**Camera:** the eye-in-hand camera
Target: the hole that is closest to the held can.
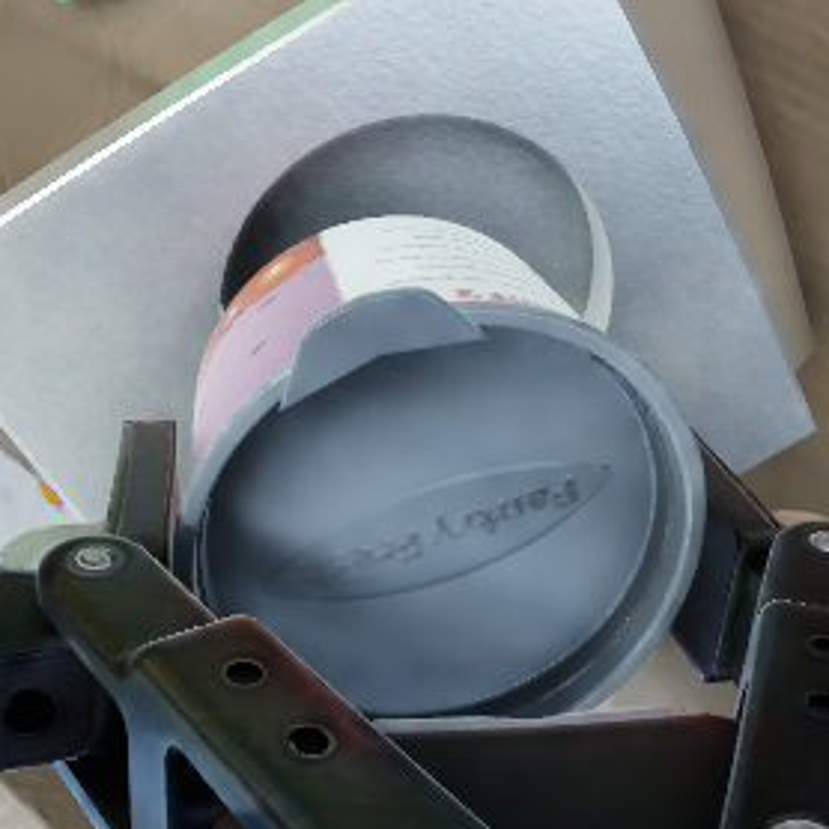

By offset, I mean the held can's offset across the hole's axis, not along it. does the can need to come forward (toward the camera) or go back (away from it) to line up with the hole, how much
forward, 9.9 mm
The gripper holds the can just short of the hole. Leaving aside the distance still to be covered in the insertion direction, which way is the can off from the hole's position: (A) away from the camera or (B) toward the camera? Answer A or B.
A
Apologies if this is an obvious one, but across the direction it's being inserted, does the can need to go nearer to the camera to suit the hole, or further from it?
nearer
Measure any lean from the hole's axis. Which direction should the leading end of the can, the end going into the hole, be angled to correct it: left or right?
right
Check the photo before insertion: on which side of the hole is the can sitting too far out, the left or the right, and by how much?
The left, 9.2 mm
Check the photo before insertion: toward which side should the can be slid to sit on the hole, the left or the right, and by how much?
The right, 9.2 mm
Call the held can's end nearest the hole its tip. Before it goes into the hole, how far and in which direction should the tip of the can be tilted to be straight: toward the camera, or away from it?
4° toward the camera
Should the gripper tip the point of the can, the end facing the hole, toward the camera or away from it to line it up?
Toward the camera
